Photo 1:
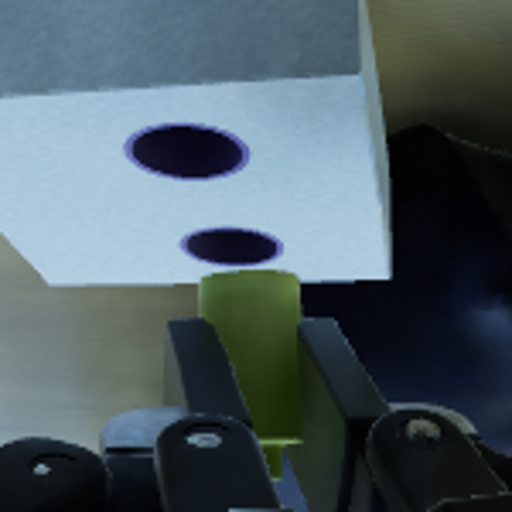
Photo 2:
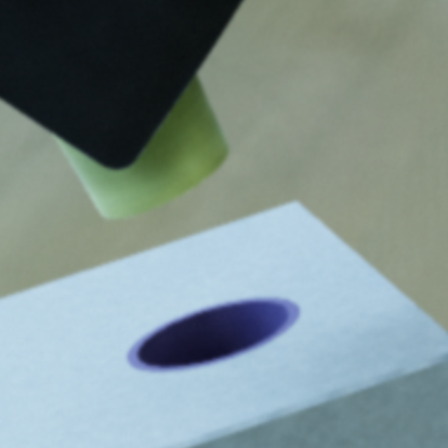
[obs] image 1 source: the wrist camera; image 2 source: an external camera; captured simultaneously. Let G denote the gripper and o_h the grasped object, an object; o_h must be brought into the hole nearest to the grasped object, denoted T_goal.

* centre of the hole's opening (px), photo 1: [187, 153]
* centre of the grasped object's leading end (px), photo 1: [249, 278]
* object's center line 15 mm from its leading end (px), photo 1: [251, 372]
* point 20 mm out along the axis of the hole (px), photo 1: [178, 264]
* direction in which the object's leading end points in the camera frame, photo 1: [0.02, -0.96, 0.28]
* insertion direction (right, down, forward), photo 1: [0.13, -0.89, 0.43]
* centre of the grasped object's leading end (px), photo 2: [165, 180]
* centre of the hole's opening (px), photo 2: [212, 333]
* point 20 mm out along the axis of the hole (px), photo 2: [166, 175]
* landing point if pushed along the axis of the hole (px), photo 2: [219, 364]
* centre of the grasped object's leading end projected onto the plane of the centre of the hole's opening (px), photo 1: [255, 153]

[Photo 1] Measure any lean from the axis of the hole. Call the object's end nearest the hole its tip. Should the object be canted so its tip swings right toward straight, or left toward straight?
Right

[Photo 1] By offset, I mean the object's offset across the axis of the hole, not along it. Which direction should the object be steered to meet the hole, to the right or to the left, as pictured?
It should be steered to the left.

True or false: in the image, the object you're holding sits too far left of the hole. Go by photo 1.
False

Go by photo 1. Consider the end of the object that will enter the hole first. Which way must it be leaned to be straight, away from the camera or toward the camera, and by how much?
Away from the camera, 10°

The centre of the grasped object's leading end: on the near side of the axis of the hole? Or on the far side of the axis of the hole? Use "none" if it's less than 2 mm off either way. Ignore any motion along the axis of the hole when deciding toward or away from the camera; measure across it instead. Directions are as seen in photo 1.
none

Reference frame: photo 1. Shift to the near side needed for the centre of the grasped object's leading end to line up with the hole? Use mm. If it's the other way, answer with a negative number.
-1.2
